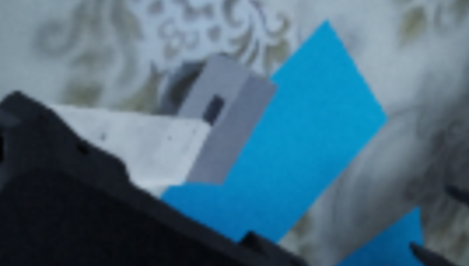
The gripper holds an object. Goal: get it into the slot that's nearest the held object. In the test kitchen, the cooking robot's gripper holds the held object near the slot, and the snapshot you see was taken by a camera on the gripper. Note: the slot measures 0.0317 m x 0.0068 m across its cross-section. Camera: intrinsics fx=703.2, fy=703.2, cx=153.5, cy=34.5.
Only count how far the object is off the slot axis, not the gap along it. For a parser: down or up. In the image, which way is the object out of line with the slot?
down
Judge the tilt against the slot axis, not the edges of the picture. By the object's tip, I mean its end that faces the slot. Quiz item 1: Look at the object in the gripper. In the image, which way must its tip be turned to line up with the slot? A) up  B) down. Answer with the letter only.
B
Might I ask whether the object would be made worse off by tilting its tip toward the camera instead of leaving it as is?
No
